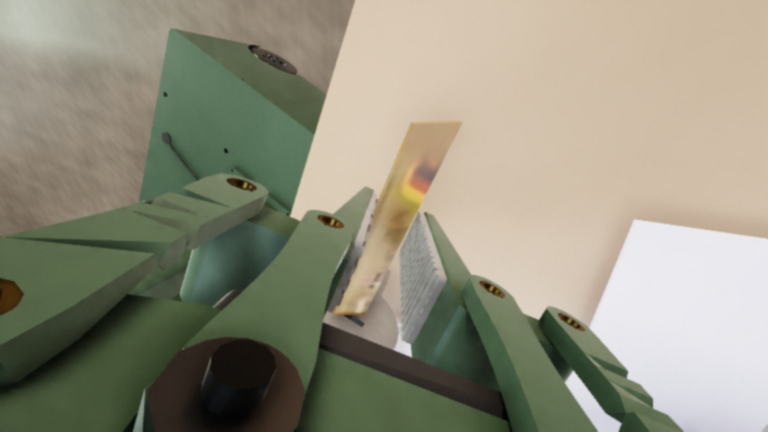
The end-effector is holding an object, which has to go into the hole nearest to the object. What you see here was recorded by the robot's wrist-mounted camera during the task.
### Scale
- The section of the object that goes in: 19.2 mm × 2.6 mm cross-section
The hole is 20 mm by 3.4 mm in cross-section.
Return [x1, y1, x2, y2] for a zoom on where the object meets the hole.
[280, 190, 440, 350]
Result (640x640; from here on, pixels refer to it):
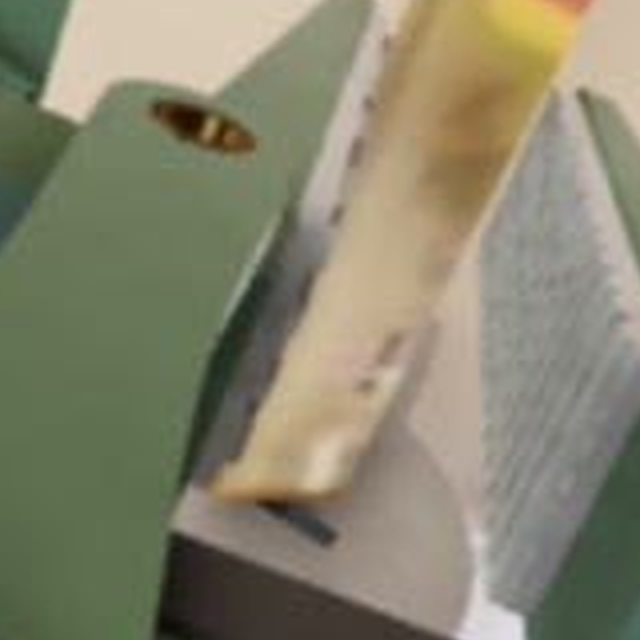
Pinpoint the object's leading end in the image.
[269, 495]
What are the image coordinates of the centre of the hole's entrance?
[270, 500]
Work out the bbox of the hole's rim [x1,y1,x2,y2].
[201, 452, 339, 550]
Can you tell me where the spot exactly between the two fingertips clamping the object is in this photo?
[438, 141]
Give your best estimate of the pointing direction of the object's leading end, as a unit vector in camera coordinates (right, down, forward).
[-0.38, 0.85, 0.36]
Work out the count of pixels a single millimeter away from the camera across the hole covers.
5.6
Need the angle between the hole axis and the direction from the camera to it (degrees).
45°
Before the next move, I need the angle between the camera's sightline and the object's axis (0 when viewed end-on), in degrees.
51°
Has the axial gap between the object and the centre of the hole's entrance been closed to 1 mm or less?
yes
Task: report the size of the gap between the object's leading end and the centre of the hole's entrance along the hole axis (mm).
0.7 mm
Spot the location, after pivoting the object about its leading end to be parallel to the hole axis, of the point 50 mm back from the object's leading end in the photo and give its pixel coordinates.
[412, 206]
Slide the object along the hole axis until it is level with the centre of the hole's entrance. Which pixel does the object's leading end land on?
[268, 499]
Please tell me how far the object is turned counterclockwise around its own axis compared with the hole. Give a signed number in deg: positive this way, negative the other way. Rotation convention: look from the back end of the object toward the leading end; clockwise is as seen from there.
41
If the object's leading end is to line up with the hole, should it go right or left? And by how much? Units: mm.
right, 0.3 mm
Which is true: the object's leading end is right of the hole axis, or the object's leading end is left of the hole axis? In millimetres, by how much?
left, 0.3 mm
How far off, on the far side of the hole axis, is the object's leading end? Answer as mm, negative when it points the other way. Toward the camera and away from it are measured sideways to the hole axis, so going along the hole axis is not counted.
0.0
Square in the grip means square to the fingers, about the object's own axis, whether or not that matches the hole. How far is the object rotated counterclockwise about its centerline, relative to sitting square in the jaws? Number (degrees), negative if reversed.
26
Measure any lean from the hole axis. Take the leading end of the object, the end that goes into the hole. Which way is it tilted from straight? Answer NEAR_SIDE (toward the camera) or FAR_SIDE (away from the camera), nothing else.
NEAR_SIDE
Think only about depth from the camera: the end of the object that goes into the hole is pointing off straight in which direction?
Toward the camera
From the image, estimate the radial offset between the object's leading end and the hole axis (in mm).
0.3 mm
